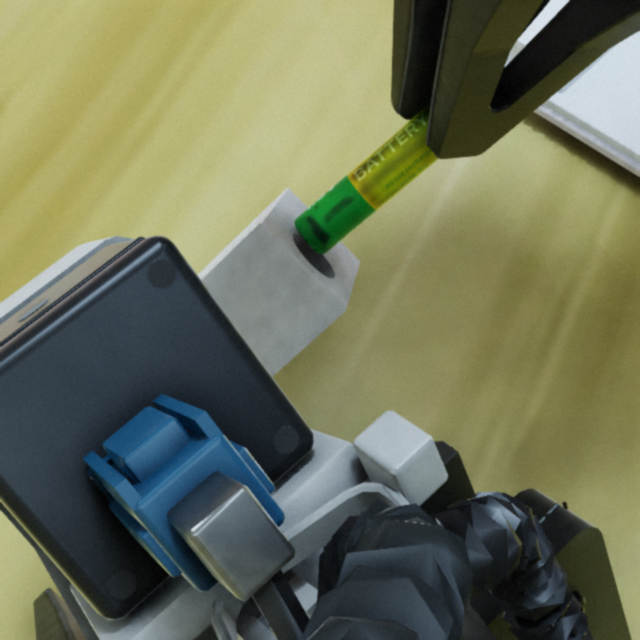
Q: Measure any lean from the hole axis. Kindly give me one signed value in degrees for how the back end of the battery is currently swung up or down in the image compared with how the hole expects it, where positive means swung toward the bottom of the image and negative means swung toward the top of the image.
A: +3°

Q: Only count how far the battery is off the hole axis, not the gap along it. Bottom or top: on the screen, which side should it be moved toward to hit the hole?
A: bottom

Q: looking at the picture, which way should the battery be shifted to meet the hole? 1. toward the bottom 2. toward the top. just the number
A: 1

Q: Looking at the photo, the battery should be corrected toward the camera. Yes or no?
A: Yes

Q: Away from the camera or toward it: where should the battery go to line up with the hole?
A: Toward it

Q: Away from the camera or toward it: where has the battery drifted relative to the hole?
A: Away from it

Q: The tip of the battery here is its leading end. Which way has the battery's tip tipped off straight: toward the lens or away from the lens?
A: Toward the lens, by 3°.

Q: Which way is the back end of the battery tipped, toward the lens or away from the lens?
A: Away from the lens

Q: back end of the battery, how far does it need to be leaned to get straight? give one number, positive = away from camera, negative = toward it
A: -3°
